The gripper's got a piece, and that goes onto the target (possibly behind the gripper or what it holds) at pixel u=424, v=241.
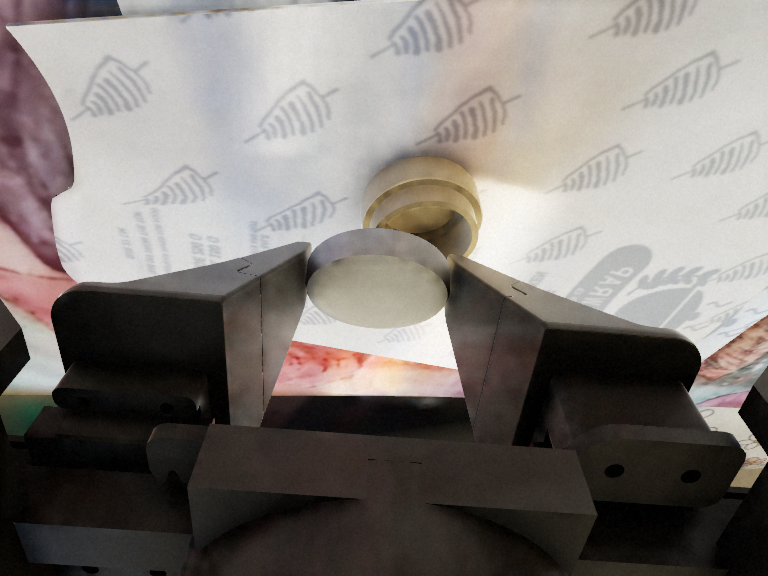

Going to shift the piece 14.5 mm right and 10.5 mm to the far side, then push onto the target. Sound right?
Not yet. Swing the piece's rear end 7.4° right and 6.5° to the near side, pivoting on its leading end. Then make that move, and push it straight on.
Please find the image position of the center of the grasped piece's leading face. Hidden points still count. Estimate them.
(378, 270)
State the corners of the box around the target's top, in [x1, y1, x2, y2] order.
[370, 200, 478, 276]
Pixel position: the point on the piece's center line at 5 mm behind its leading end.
(377, 285)
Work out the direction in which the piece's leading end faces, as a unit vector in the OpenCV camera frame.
[0.05, -0.85, 0.53]
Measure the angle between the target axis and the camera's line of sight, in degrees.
46.7°
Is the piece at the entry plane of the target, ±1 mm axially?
No
